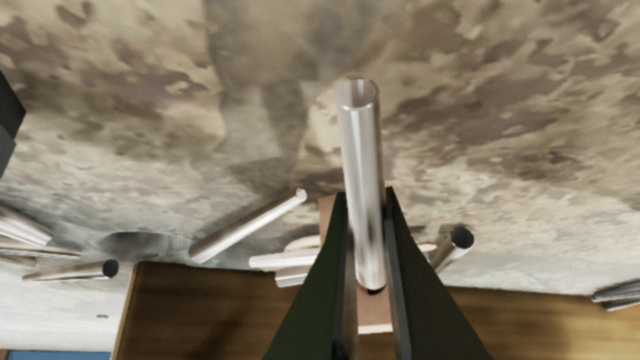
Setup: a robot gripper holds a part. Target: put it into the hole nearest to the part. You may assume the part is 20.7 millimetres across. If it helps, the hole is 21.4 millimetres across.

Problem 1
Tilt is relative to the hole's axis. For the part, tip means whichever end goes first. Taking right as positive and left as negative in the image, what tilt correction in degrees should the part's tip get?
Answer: 15.6°

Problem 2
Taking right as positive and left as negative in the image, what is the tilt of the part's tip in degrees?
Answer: -15.6°

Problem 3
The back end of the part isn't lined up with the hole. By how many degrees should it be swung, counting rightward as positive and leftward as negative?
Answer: -15.6°

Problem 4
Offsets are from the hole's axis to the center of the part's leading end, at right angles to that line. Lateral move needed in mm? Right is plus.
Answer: -3 mm

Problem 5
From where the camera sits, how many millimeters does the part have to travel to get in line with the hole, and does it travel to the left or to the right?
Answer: 3 mm, to the left

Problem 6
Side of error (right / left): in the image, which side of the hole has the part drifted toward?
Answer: Right

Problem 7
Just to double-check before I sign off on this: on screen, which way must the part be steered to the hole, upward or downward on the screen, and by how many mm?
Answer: Downward, 2 mm

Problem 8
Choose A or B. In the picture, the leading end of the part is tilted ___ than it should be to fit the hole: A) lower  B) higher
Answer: A

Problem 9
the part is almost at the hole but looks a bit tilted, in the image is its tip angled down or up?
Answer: its tip is angled down.
